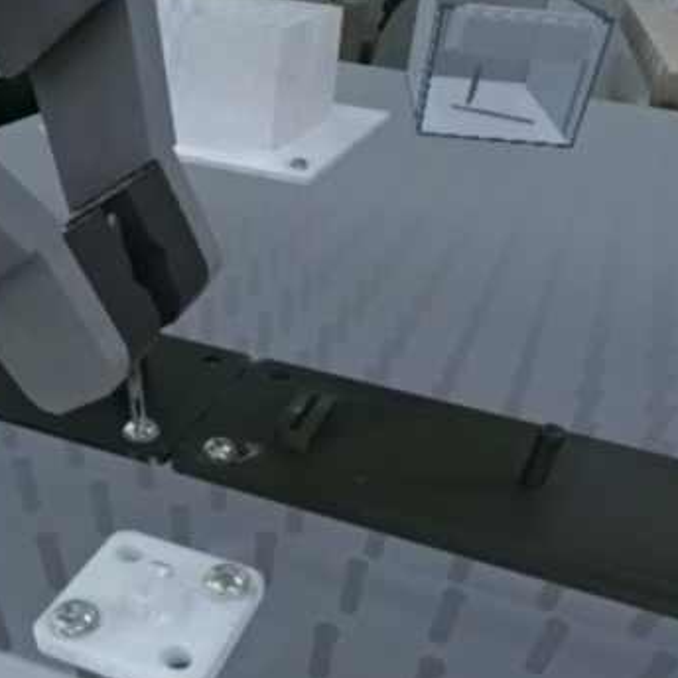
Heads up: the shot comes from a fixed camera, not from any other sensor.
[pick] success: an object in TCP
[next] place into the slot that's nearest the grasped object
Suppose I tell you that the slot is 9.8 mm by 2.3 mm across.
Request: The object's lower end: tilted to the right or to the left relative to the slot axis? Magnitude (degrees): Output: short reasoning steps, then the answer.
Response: Lower end at (141, 435)
30 mm back along its center line: (116, 250)
If it were straight, that would be at (124, 243)
The difference has a component of 8.4 px to the left
At about 7.22 px/mm, that's 8.4 / 7.22 = 1.2 mm
Its back end leans asin(1.2 / 30) = 2° that way, so its lower end points to the right
So: Right, 2°

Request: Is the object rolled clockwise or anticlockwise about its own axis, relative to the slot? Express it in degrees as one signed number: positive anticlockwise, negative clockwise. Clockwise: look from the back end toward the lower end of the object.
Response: 20

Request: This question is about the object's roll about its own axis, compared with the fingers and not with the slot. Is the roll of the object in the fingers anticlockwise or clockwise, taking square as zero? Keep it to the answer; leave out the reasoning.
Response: Anticlockwise

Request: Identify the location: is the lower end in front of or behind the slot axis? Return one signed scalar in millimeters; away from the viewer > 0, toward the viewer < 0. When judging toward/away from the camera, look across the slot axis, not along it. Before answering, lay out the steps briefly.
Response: Lower end at (141, 435), slot at (152, 580)
Gap along the axis ≈ 34.8 mm
Pushed straight in, it lands at (155, 579)
Its miss has a component of 0.6 px away from the viewer
Scale that way ≈ 3.17 px/mm
Offset = 0.6 / 3.17 = 0.2 mm
So: 0.2

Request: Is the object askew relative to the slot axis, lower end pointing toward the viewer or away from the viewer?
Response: Away

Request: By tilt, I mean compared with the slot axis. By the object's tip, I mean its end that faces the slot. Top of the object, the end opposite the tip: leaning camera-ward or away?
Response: Camera-ward

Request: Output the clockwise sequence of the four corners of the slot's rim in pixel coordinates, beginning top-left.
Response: (158, 565), (167, 568), (146, 596), (137, 593)

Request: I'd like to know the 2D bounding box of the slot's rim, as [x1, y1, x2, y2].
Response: [137, 565, 167, 596]

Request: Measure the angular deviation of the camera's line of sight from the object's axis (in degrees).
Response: 54°

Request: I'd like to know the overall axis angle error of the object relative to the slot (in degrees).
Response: 5°
